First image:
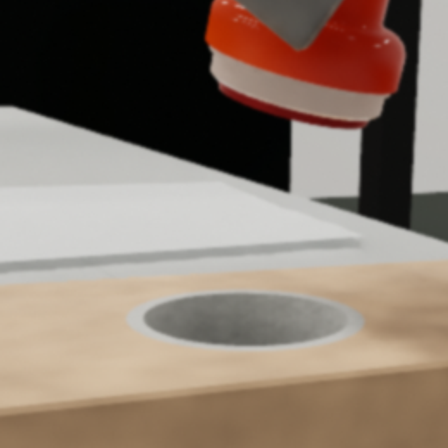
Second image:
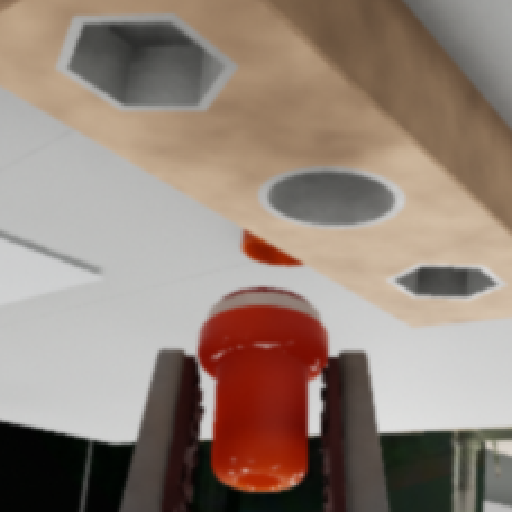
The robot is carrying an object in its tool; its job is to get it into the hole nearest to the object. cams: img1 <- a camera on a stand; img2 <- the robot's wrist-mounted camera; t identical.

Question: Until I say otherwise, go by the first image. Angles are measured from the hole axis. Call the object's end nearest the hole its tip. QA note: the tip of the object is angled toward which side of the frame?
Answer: Left
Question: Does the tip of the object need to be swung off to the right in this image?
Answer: Yes.
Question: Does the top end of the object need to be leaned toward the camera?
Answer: No
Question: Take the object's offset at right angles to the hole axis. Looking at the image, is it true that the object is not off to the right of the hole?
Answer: No
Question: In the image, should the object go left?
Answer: Yes
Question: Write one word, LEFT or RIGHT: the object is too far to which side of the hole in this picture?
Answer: RIGHT
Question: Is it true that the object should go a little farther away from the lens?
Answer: No
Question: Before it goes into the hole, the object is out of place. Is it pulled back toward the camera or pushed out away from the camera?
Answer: Pushed out
